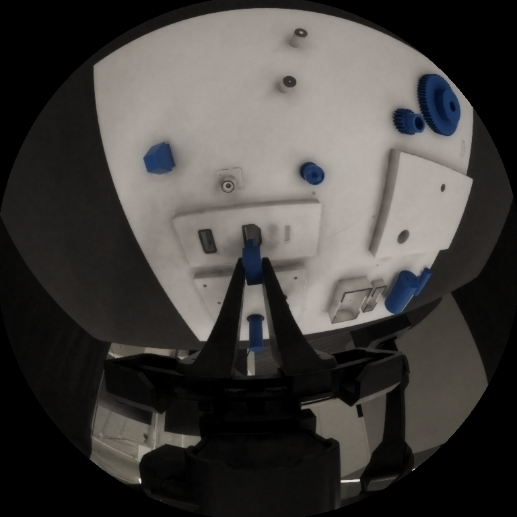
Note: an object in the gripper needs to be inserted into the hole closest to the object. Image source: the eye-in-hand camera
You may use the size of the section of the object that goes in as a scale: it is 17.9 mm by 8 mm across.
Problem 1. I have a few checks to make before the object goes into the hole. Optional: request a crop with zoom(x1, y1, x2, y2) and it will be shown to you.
zoom(200, 200, 300, 300)
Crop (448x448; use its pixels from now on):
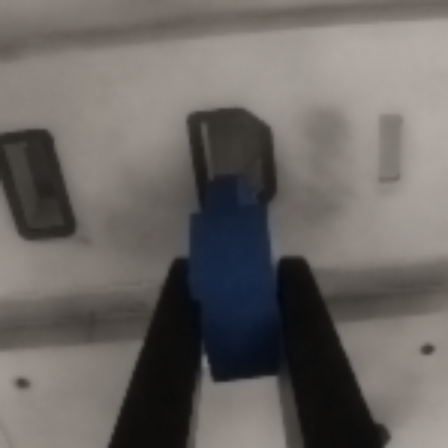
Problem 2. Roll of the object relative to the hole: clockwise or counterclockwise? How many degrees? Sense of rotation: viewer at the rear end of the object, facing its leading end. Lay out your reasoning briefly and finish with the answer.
Across its leading end, its midline runs from [213, 223] to [258, 217]
Matched to the hole, that would run from [213, 223] to [258, 218]
So it's rolled about 1° counterclockwise
Final answer: 1° counterclockwise
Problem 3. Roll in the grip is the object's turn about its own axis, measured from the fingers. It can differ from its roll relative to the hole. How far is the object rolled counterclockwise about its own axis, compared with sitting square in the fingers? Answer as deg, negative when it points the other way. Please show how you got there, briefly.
Across its leading end, its midline runs from [213, 223] to [258, 217]
Square in the fingers, that would run from [213, 221] to [259, 220]
So it's rolled about 8° counterclockwise
Final answer: 8
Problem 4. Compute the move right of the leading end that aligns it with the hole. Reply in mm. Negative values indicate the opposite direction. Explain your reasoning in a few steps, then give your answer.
Leading end at [236, 220], hole at [234, 165]
Gap along the axis ≈ 8.6 mm
Pushed straight in, it lands at [235, 192]
Its miss has a component of 0.6 px right
Scale that way ≈ 5.6 px/mm
Offset = 0.6 / 5.6 = 0.1 mm
Final answer: -0.1
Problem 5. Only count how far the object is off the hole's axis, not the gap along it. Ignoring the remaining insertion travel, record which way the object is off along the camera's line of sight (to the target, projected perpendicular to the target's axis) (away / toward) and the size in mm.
Away, 5.9 mm
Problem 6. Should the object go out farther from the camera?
No
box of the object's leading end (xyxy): [205, 177, 262, 263]
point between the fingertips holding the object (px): [231, 267]
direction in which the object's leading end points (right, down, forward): [-0.05, -0.63, 0.78]
